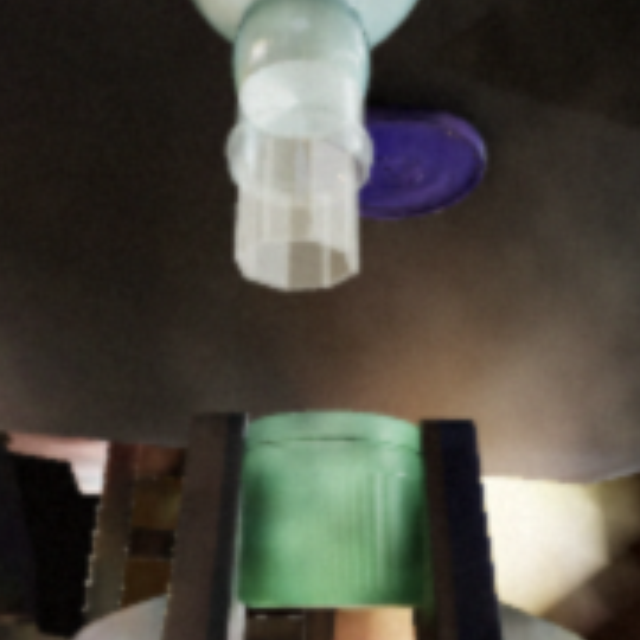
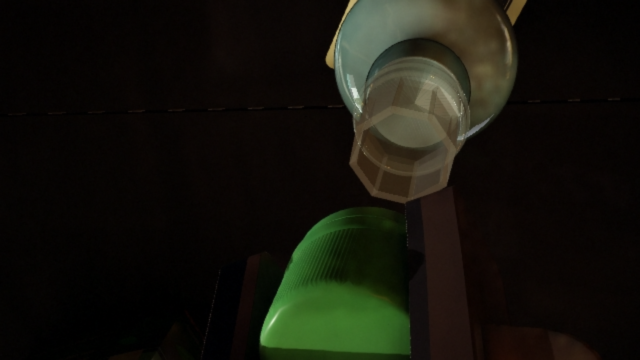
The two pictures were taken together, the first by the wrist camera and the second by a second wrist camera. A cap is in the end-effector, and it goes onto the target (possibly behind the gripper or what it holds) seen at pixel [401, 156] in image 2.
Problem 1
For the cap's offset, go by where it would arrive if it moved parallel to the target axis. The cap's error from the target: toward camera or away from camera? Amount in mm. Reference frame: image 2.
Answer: Away from camera, 8.6 mm.
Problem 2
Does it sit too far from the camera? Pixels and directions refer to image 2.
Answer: Yes.
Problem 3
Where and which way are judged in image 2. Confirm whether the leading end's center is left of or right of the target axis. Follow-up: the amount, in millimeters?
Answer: 0.1 mm left
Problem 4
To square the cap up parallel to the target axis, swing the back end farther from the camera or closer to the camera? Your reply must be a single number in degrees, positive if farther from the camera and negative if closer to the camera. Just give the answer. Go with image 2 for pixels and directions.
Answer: 0.9
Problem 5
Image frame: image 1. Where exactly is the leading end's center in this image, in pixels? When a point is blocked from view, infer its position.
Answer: (331, 433)
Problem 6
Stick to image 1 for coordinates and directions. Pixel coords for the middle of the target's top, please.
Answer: (297, 264)
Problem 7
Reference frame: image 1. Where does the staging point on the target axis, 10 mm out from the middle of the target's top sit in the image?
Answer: (296, 321)
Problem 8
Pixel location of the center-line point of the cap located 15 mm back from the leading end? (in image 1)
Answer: (330, 544)
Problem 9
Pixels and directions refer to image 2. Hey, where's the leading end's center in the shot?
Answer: (371, 276)
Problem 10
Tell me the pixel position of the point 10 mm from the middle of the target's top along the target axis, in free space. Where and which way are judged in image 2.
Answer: (396, 178)
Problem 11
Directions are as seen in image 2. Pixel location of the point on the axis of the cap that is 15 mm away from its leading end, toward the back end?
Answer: (358, 332)
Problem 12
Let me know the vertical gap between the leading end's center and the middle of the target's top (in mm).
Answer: 29.5
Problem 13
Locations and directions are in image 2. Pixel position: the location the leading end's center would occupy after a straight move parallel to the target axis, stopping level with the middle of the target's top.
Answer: (391, 196)
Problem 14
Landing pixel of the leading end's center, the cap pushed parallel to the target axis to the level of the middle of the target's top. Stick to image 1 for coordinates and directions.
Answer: (331, 245)
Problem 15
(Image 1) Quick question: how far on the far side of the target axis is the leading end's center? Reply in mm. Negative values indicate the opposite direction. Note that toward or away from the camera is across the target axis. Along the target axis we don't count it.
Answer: -6.8
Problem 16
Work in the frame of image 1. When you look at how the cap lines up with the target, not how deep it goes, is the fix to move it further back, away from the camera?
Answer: Yes
